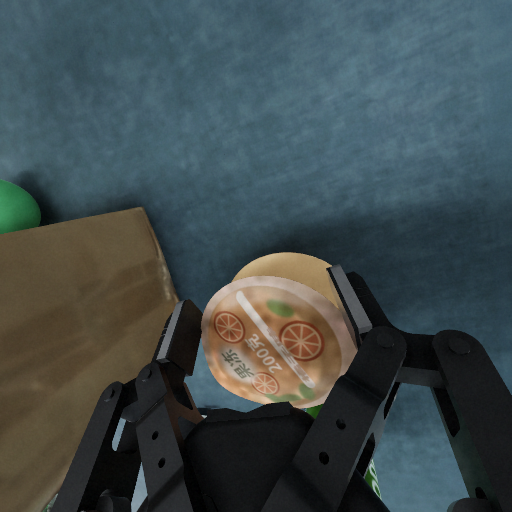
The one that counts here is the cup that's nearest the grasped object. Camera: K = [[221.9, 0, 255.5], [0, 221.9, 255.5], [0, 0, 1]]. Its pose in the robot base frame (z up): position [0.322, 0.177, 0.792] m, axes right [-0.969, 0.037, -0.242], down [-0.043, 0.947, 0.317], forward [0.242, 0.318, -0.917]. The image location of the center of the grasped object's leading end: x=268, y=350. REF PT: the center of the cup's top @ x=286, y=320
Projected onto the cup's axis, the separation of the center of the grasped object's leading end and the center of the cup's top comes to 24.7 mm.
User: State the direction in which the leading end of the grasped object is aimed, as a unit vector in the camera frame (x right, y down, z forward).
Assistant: [0.27, -0.31, 0.91]
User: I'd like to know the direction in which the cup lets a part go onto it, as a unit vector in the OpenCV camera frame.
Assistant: [0.24, -0.32, 0.92]
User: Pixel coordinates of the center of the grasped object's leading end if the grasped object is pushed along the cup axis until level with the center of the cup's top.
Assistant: x=275, y=325
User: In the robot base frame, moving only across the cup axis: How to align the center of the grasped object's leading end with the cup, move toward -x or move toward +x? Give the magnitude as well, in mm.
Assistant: -x, 7.6 mm
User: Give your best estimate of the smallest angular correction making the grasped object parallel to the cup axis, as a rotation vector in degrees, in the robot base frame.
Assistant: [0, -2, 0]
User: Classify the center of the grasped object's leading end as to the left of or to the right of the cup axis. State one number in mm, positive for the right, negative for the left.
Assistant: -6.6
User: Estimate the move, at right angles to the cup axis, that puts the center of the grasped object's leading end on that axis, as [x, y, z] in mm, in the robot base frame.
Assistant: [-7.6, -4.7, 0.0]
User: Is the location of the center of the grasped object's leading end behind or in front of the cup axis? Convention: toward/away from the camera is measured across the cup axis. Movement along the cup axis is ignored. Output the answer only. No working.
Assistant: Behind
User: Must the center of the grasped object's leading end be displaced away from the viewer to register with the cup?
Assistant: No
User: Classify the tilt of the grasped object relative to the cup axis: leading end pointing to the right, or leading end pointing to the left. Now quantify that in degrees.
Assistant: Right, 1.5°
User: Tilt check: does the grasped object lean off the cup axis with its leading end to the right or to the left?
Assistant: Right
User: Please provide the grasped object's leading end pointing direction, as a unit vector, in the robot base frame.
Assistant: [-0.03, 0.00, -1.00]
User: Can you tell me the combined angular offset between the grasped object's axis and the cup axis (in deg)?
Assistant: 1.5°
